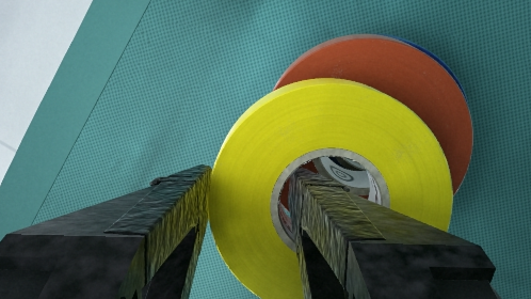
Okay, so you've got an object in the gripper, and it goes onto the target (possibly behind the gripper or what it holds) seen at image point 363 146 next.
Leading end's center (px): (323, 188)
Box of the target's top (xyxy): [258, 37, 473, 242]
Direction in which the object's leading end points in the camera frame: [0.00, -0.21, 0.98]
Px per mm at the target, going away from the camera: 2.7
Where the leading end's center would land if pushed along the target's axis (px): (324, 180)
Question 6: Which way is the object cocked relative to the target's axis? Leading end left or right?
Left
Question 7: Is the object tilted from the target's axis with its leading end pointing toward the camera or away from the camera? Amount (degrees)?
3.7° away
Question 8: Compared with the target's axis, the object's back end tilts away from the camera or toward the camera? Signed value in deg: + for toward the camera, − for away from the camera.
3.7
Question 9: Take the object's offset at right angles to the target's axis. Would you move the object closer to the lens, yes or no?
Yes
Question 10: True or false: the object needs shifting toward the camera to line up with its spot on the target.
True
